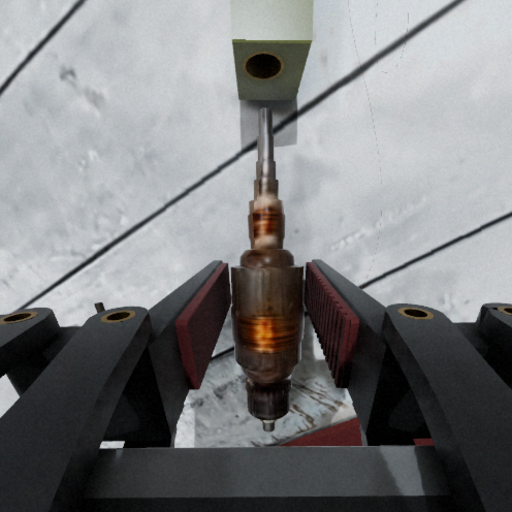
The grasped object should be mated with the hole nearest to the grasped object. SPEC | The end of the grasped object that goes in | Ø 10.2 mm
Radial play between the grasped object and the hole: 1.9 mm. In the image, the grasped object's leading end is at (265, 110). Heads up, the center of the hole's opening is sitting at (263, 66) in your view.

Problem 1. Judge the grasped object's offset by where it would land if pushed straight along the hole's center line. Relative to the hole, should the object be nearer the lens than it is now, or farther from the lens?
Farther

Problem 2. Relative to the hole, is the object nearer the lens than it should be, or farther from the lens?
Nearer

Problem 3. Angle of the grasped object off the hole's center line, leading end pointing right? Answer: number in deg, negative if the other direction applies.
0

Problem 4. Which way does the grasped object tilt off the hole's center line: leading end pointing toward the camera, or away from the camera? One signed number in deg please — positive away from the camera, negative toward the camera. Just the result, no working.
1

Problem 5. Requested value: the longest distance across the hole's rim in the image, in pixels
35 px

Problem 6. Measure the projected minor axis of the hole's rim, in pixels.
25 px

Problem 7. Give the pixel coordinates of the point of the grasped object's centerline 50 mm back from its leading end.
(266, 244)

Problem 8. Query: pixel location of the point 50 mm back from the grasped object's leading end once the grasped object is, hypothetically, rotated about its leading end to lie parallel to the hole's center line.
(267, 244)
